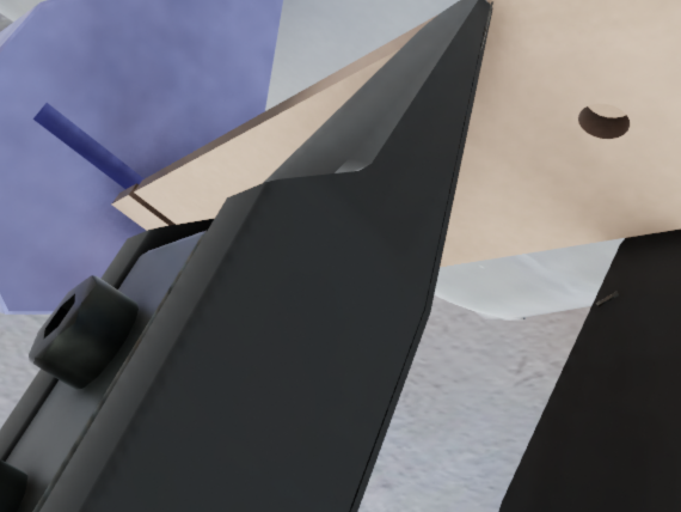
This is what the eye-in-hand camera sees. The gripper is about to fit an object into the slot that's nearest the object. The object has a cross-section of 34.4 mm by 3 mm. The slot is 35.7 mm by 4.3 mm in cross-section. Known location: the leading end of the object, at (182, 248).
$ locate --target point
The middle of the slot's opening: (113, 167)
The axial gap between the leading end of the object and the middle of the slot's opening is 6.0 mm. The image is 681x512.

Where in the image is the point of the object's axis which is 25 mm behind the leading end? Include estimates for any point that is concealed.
(238, 230)
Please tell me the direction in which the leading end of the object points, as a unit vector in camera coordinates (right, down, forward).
[-0.61, 0.19, 0.77]
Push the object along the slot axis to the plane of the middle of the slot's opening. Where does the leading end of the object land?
(169, 247)
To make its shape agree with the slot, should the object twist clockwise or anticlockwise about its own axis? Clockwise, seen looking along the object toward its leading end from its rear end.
anticlockwise
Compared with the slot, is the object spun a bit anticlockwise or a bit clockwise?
clockwise
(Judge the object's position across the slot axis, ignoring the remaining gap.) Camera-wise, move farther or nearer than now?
Nearer
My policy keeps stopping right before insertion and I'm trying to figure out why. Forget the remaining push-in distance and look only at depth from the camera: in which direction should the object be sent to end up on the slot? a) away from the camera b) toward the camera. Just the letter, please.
b
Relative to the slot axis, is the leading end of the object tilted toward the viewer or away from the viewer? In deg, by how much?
3 degrees away
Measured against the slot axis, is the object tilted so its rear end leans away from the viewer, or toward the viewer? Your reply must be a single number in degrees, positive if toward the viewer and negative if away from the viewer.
3
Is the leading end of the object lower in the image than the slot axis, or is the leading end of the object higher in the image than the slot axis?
lower
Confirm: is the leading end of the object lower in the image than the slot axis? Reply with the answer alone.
yes
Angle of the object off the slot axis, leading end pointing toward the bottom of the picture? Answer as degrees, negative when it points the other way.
9
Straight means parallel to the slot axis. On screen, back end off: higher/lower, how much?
Higher, 9°
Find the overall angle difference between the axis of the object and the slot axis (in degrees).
10
